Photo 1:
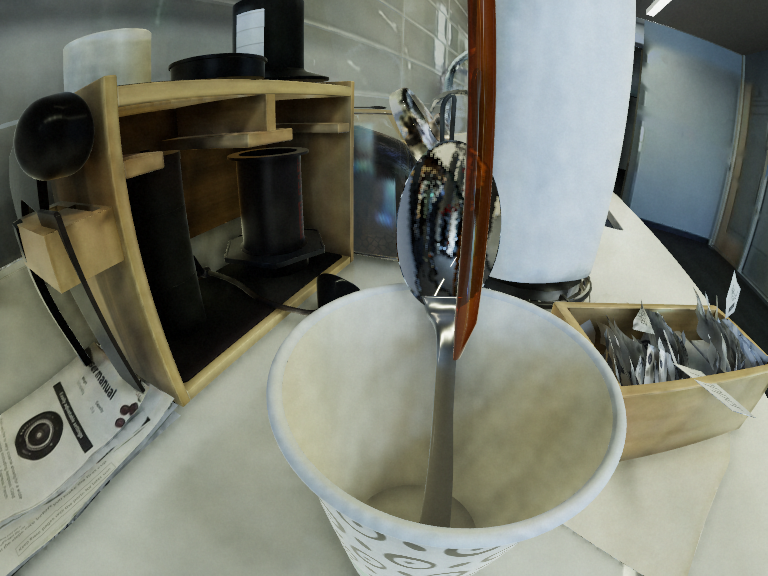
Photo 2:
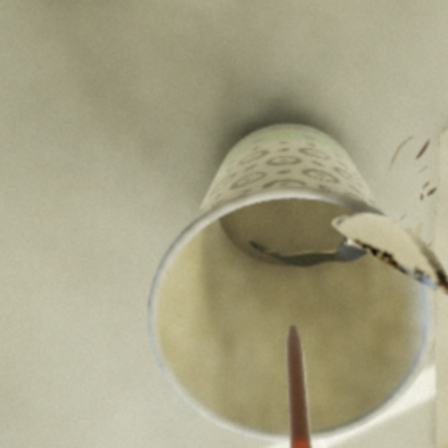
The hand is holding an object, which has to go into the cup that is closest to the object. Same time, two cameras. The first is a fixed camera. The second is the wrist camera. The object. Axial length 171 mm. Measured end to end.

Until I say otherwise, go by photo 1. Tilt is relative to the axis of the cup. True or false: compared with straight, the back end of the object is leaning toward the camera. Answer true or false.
false
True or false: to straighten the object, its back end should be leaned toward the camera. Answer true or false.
true
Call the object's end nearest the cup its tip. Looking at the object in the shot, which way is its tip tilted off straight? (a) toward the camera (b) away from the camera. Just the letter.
a
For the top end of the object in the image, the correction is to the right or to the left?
right
